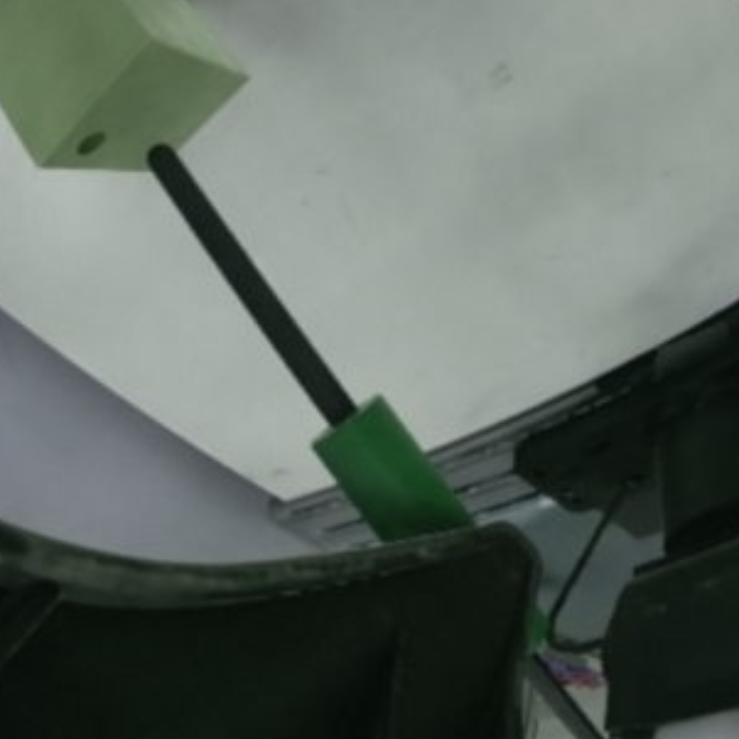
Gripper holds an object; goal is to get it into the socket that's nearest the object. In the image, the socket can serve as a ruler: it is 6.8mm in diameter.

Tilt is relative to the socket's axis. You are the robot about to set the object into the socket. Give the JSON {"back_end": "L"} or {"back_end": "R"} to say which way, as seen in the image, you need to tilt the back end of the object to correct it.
{"back_end": "R"}
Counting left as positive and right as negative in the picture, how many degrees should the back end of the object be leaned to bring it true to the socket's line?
-1.7°
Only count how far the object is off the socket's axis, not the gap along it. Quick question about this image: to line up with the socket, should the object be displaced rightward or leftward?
It should be displaced leftward.
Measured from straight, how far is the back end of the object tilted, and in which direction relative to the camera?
2.6°, toward the camera
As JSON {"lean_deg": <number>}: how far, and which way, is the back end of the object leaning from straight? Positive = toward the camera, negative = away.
{"lean_deg": 2.6}
